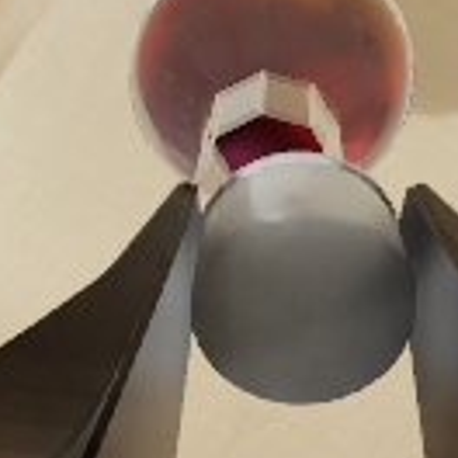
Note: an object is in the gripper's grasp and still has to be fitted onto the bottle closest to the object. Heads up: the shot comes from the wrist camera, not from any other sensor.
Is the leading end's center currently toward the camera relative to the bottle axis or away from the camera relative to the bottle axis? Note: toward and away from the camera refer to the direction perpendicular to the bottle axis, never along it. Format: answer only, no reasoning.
Away
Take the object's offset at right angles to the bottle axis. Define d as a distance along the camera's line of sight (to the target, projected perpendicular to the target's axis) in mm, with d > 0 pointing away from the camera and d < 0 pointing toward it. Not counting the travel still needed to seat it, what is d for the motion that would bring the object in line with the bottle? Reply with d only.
-2.5
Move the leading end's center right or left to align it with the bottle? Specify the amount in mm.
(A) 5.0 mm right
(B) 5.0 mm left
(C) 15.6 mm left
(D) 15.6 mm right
B
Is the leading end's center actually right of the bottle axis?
Yes
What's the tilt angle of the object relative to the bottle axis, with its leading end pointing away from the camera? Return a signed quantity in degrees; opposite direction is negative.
4
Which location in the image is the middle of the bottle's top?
[268, 174]
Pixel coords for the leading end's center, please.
[298, 246]
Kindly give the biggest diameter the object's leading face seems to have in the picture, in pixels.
207 px
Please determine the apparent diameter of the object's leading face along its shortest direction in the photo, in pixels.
182 px
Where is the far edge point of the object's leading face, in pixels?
[297, 334]
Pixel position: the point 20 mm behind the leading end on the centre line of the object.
[301, 304]
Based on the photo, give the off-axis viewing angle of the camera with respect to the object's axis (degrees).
24°
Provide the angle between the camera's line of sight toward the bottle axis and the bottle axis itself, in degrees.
24°
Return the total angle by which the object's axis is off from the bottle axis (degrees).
5°
